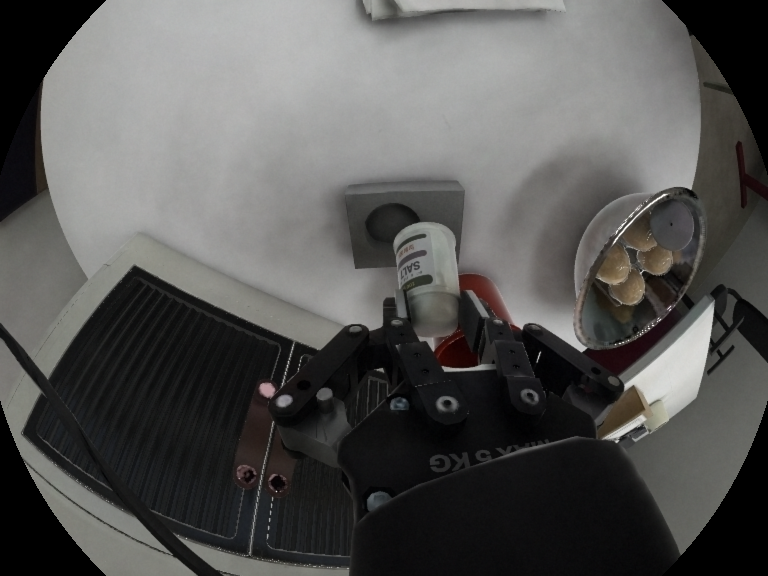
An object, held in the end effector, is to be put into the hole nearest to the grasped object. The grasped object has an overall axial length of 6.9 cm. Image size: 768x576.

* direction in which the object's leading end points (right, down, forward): [-0.02, -0.86, 0.52]
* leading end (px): (424, 243)
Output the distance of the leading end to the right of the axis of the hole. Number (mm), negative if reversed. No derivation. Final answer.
21.8
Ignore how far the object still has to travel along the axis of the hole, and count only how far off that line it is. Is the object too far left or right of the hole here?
right
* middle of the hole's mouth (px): (392, 229)
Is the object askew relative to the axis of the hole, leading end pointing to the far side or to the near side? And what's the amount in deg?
near side, 20°
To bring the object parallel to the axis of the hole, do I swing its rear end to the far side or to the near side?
near side
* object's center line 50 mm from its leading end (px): (432, 305)
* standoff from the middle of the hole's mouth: 22.6 mm
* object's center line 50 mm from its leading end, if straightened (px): (434, 286)
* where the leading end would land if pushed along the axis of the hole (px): (420, 229)
